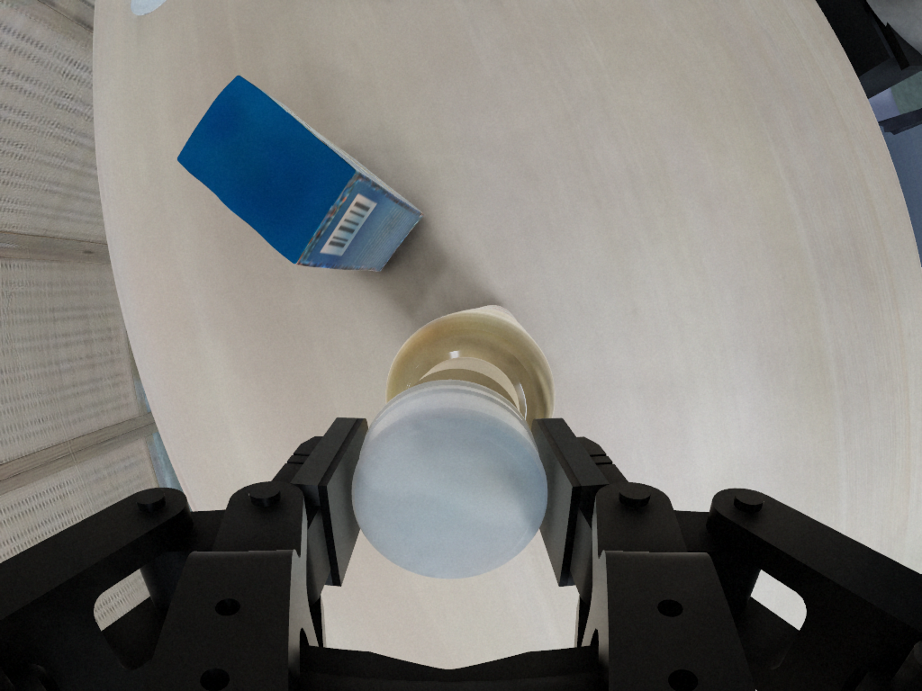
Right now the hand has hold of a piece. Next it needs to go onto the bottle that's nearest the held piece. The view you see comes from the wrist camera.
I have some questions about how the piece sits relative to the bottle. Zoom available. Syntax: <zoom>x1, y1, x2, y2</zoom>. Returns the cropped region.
<zoom>340, 290, 650, 600</zoom>
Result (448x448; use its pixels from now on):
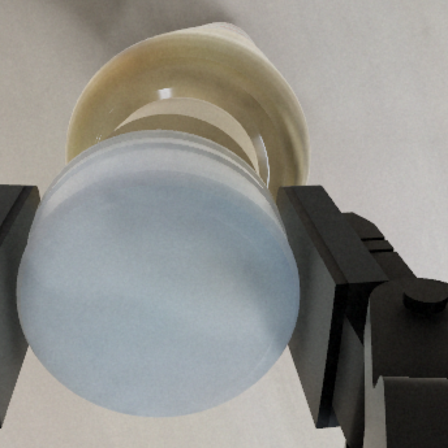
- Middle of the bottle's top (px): (169, 205)
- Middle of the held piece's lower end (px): (157, 249)
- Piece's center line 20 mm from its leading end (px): (158, 312)
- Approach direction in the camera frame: [0.09, -0.09, 0.99]
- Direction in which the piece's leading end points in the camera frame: [-0.03, -0.19, 0.98]
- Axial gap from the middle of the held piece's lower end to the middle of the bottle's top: 18.5 mm
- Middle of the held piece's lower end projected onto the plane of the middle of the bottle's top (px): (169, 216)

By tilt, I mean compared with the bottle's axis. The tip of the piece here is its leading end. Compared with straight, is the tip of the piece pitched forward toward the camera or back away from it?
The tip is pitched forward toward the camera.

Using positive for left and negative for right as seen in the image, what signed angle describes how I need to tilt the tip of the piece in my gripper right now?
-8°

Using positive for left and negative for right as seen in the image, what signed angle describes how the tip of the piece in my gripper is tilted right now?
8°

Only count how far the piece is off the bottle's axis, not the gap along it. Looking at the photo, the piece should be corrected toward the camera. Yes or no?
Yes

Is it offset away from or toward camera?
Away
